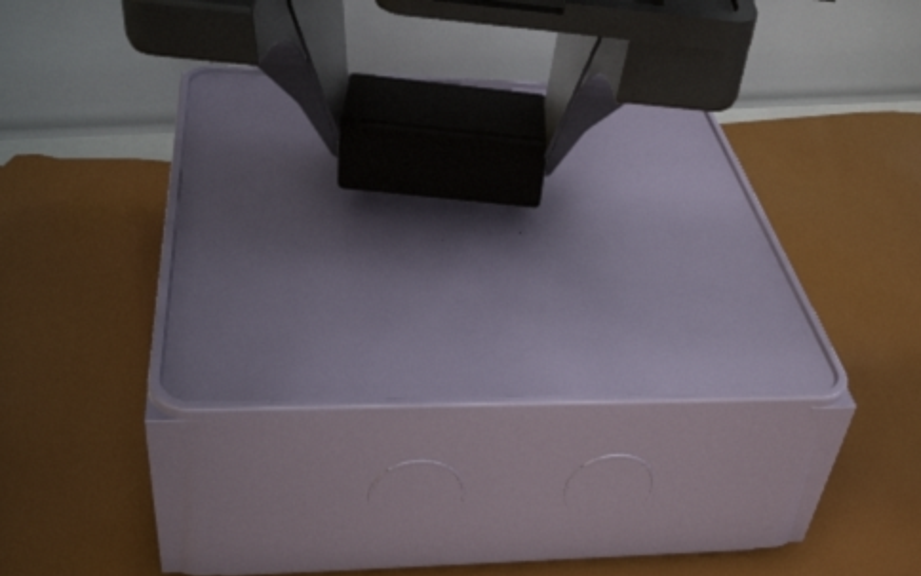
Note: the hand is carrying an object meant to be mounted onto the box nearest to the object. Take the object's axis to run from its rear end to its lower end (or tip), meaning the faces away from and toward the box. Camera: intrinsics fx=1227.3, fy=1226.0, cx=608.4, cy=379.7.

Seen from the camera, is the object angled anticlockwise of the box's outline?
No
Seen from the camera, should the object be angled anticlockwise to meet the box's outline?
Yes
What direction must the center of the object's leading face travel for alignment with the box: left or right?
right
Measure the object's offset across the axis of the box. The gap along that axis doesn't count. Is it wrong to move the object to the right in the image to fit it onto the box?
No
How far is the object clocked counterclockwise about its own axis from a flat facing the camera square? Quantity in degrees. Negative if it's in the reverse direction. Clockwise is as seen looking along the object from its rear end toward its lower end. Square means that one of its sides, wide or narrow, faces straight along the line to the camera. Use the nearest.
0
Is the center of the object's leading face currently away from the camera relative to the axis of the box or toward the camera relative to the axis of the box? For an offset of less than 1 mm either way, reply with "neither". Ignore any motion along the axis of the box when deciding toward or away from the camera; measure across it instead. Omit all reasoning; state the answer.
away
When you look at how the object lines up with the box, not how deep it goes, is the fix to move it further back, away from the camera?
No
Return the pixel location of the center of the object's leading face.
(441, 174)
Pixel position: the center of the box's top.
(486, 217)
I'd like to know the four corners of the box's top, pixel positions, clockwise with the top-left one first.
(189, 70), (697, 95), (846, 395), (156, 406)
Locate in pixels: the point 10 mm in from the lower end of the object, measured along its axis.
(444, 140)
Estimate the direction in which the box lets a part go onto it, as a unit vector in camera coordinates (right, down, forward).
[-0.16, 0.74, 0.65]
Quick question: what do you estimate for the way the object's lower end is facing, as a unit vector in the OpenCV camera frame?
[-0.15, 0.76, 0.63]
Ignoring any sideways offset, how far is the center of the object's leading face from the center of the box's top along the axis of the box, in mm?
3.2 mm
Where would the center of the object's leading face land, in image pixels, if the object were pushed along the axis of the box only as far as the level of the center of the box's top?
(440, 185)
